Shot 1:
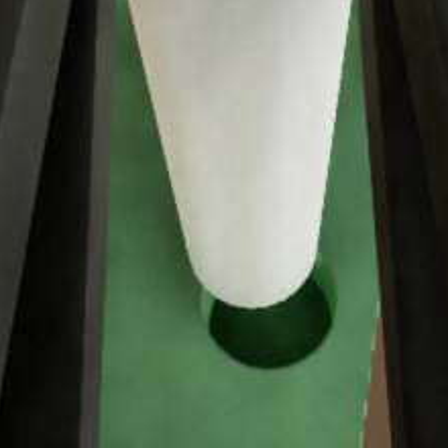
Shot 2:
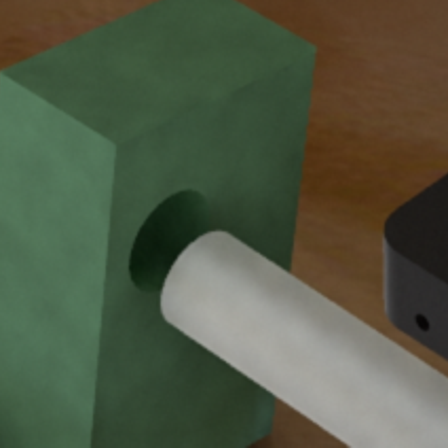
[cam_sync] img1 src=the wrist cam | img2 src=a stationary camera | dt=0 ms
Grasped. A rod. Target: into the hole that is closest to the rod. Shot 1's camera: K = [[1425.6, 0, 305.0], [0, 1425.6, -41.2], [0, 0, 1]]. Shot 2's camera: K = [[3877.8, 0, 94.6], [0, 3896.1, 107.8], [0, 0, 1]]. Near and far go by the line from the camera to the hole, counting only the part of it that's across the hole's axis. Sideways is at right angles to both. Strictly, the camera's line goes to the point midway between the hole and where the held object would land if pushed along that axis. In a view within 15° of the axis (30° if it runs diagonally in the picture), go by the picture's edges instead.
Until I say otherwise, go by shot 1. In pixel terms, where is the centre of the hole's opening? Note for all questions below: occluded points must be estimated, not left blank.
(269, 298)
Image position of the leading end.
(252, 242)
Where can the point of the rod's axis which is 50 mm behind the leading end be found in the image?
(247, 131)
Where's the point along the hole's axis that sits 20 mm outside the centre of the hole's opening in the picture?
(267, 270)
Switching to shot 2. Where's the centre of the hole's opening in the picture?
(169, 241)
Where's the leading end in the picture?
(199, 278)
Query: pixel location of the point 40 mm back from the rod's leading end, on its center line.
(380, 400)
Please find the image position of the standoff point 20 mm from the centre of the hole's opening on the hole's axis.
(259, 298)
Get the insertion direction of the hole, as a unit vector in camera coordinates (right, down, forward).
[-0.69, -0.42, 0.58]
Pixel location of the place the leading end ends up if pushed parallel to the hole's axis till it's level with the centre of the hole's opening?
(180, 266)
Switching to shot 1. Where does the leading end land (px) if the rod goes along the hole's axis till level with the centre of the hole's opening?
(253, 249)
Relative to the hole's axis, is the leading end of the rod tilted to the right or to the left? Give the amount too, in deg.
Left, 1°
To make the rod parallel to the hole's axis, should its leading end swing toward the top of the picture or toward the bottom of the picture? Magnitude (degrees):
Up, 1°
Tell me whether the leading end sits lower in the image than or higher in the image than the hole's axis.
Higher
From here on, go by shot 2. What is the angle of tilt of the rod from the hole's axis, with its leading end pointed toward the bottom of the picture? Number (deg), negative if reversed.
-1
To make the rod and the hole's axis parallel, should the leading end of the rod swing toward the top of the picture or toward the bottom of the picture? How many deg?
Down, 1°
